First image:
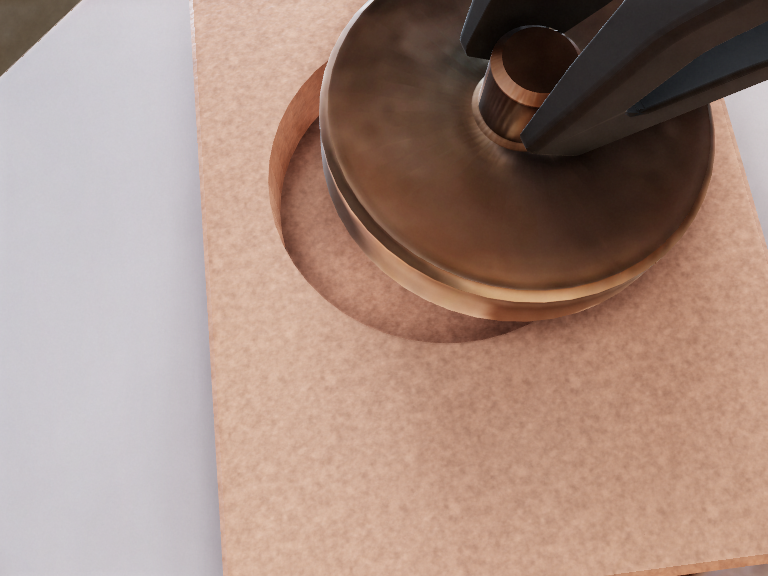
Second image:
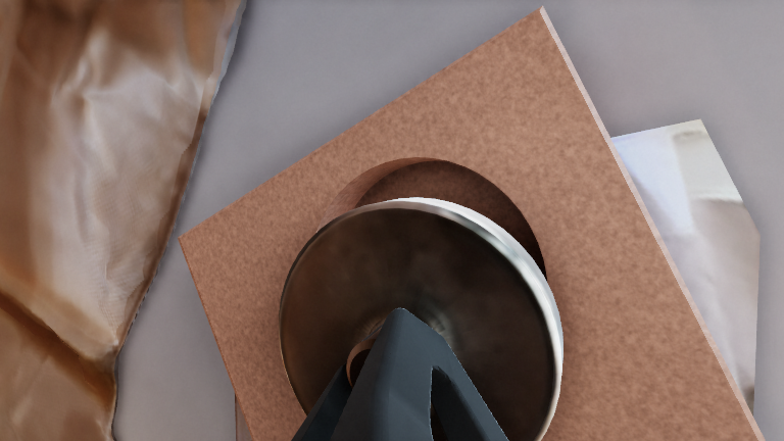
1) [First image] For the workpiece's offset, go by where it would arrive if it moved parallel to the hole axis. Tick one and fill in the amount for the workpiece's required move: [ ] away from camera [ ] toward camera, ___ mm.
Toward camera, 3.8 mm
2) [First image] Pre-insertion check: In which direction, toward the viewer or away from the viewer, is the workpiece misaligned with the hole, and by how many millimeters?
Away from the viewer, 3.8 mm
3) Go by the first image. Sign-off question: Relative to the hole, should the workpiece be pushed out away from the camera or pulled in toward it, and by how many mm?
In toward the camera, 3.8 mm
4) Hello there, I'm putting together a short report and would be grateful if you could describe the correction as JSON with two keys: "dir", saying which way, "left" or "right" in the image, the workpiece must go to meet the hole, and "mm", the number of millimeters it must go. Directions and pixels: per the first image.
{"dir": "left", "mm": 10.5}
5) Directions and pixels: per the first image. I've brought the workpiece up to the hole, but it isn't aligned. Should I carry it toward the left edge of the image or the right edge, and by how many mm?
The left edge, 10.5 mm
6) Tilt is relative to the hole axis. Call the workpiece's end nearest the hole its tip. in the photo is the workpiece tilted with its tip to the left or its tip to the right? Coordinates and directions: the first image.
left
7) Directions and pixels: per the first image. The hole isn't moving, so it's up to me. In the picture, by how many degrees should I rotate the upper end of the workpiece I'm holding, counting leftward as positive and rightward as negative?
3°
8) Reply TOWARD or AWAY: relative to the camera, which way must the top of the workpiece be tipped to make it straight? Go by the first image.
TOWARD
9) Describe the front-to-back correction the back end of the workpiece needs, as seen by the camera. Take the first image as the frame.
Leaning toward the camera
